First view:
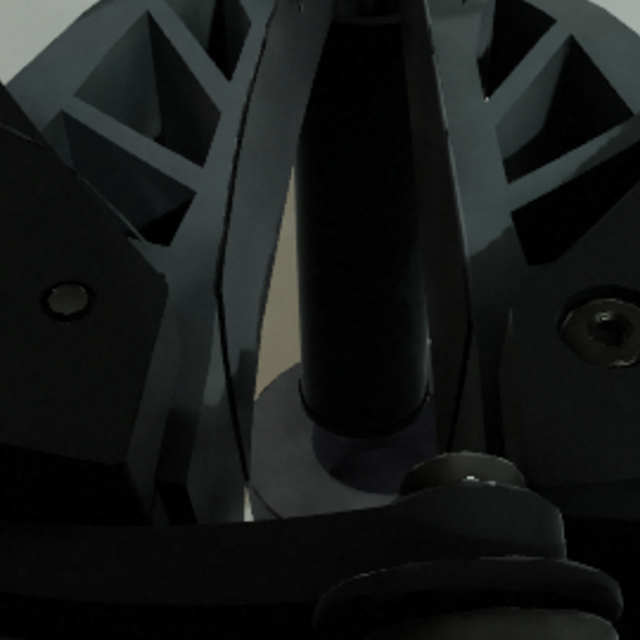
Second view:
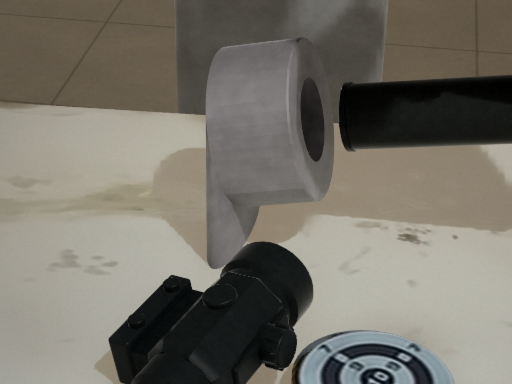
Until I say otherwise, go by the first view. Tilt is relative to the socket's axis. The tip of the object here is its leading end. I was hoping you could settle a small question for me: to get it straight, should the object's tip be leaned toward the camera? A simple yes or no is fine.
No
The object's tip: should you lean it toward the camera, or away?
away
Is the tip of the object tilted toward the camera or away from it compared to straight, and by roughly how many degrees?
Toward the camera, 2°
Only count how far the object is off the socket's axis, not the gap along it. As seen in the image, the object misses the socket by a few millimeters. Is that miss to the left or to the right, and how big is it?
To the left, 4.3 mm
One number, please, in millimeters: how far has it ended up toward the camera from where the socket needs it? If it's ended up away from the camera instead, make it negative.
-2.7 mm
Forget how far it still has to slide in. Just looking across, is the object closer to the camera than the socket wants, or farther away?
farther away
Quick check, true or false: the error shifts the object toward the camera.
False
